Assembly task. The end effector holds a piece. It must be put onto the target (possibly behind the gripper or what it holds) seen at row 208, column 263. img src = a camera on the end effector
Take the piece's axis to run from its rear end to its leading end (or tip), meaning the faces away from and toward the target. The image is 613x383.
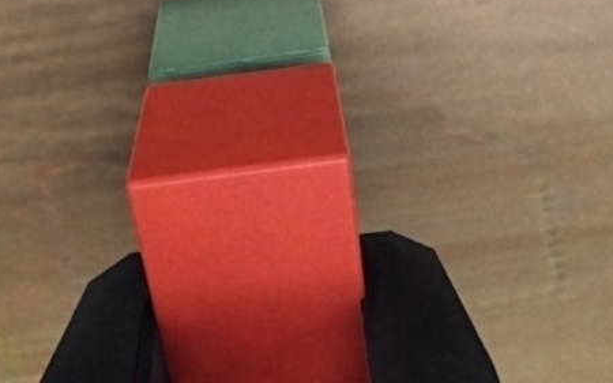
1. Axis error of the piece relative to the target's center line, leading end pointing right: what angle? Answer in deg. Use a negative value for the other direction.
1
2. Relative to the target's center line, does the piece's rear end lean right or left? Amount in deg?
Left, 1°
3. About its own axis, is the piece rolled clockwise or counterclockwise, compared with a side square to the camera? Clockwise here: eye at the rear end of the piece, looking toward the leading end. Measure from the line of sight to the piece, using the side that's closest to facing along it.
Counterclockwise
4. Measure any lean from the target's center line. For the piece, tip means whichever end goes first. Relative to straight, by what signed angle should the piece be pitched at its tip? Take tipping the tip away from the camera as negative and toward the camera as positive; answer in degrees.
+2°
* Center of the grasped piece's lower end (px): [264, 228]
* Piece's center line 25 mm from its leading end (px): [266, 325]
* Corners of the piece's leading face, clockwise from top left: [145, 83], [332, 59], [366, 352], [205, 372]
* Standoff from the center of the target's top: 6 mm
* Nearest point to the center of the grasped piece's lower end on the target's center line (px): [264, 228]
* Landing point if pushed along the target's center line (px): [263, 208]
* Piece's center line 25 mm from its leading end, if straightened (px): [268, 330]
